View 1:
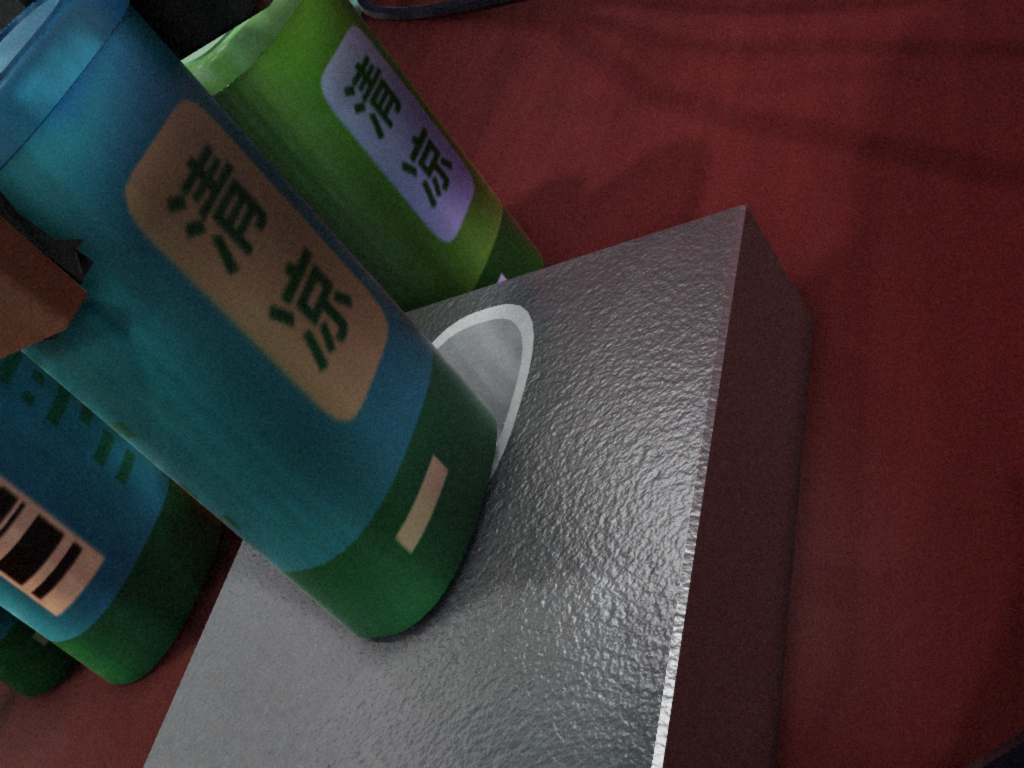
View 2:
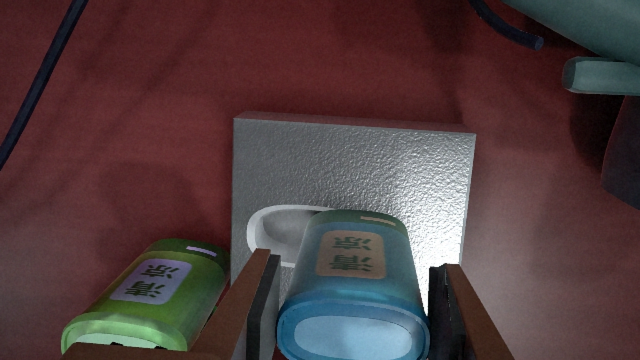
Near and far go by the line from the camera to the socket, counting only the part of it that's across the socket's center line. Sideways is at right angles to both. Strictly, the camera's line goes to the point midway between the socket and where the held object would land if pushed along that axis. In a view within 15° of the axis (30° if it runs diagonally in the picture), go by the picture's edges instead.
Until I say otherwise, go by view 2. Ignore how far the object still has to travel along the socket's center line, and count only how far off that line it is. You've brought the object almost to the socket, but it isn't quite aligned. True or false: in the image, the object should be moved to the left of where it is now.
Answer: True
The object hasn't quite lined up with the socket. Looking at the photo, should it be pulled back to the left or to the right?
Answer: It should be pulled back to the left.
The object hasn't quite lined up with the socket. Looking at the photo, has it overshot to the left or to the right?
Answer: It has overshot to the right.
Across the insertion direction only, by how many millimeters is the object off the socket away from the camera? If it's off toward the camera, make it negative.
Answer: -4.4 mm
